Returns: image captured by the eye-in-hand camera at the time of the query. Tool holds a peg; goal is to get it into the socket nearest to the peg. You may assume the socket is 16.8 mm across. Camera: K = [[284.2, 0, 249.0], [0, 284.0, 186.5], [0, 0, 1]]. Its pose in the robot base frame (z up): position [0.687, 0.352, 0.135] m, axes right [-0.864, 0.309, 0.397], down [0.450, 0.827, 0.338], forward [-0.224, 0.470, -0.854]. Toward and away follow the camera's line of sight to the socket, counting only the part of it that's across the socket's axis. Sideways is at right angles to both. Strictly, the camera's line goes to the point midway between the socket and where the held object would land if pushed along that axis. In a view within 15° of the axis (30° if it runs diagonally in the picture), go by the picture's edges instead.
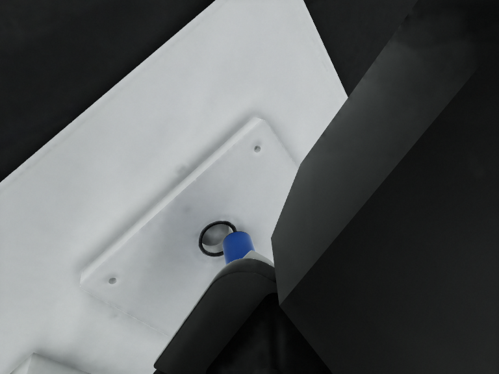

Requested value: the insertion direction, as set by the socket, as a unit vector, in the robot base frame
[0.00, 0.00, -1.00]
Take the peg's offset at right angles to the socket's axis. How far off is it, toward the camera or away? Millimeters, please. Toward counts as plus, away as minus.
-7 mm
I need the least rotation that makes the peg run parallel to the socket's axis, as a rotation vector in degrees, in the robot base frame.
[0, -13, 0]
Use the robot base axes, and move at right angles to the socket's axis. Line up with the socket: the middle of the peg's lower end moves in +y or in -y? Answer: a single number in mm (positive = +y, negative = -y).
-6
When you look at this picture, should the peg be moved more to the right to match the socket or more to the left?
left
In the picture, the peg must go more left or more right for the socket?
More left
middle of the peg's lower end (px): (237, 243)
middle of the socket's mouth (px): (218, 239)
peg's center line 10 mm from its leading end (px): (240, 255)
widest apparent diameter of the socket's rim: 34 px
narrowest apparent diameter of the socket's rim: 27 px
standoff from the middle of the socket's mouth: 2 mm
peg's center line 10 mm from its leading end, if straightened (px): (244, 253)
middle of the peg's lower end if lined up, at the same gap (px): (219, 241)
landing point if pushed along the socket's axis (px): (235, 240)
